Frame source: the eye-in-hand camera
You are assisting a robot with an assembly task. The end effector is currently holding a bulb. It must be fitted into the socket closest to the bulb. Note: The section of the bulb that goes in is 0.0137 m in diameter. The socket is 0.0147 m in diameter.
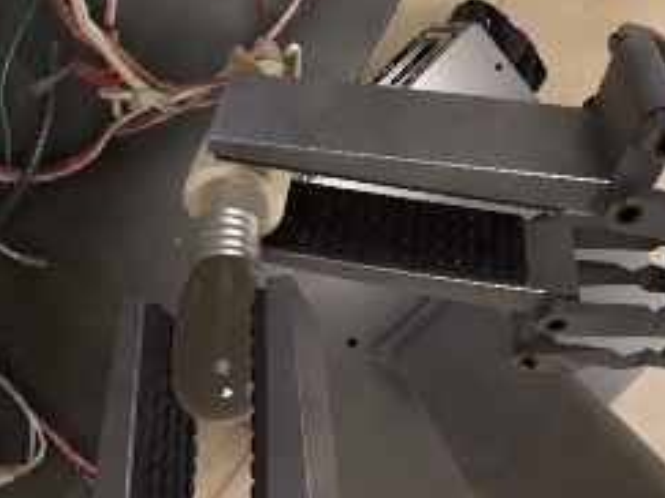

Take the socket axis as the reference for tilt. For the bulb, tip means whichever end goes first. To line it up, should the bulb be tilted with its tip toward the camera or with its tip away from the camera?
Tilt it 5.4° with its tip away from the camera.
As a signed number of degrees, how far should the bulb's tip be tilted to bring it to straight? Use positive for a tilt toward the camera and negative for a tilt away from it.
-5.4°
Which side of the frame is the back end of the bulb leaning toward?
Right
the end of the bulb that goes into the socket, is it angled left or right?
left
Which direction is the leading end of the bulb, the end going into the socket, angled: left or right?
left
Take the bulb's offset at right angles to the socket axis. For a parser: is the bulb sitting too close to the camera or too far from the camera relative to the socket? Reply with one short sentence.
It is too close to the camera.
